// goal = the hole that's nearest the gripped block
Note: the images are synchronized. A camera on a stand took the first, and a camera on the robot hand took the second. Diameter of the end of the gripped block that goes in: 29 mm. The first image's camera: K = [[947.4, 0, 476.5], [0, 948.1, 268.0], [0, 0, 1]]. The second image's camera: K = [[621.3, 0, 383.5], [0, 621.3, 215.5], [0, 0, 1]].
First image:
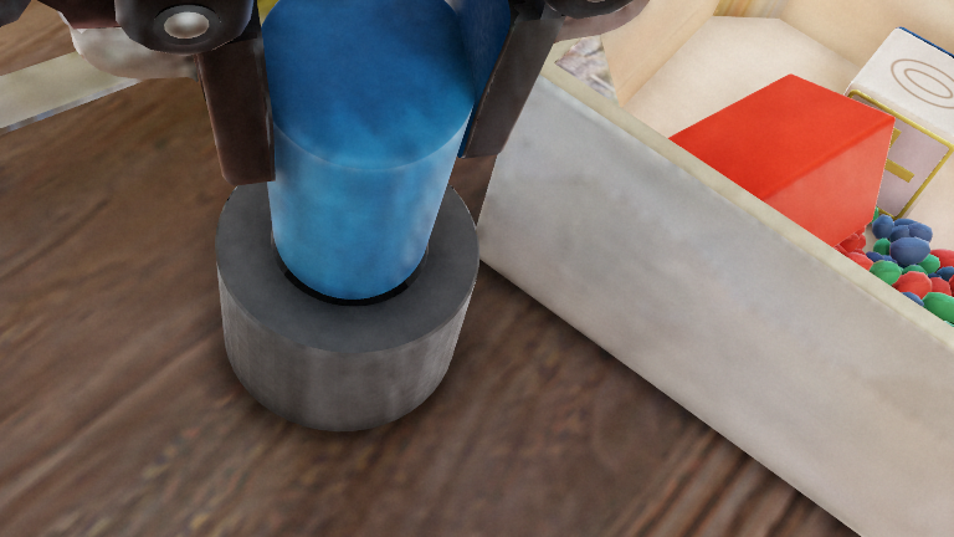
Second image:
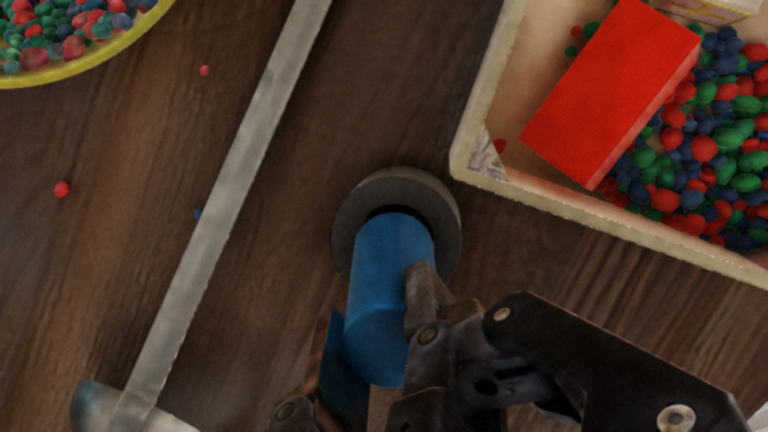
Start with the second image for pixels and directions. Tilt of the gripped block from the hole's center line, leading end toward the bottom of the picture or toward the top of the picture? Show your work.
Leading end at [393, 246]
50 mm back along its center line: [393, 329]
If it were straight, that would be at [378, 289]
The difference has a component of 41.5 px toward the bottom of the picture
At about 3.22 px/mm, that's 41.5 / 3.22 = 12.9 mm
Its back end leans asin(12.9 / 50) = 15° that way, so its leading end points toward the top of the picture
So: Up
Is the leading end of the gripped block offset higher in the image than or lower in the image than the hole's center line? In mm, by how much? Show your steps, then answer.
Leading end at [393, 246], hole at [394, 242]
Gap along the axis ≈ 4.7 mm
Pushed straight in, it lands at [394, 243]
Its miss has a component of 0.7 px toward the bottom of the picture
Scale that way ≈ 2.57 px/mm
Offset = 0.7 / 2.57 = 0.3 mm
So: 0.3 mm lower
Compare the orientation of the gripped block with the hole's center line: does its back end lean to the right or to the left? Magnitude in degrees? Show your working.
Leading end at [393, 246]
50 mm back along its center line: [393, 329]
If it were straight, that would be at [378, 289]
The difference has a component of 14.0 px to the right
At about 3.37 px/mm, that's 14.0 / 3.37 = 4.2 mm
Its back end leans asin(4.2 / 50) = 5° that way, so its leading end points to the left
So: 5° right
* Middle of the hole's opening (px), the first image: [350, 239]
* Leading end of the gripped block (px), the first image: [351, 226]
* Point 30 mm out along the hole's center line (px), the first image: [361, 134]
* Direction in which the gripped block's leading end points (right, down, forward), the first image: [-0.16, 0.31, 0.94]
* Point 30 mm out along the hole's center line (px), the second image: [387, 264]
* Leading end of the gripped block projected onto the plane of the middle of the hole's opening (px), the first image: [350, 240]
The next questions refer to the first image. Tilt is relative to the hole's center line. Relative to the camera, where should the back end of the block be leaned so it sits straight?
Away from the camera
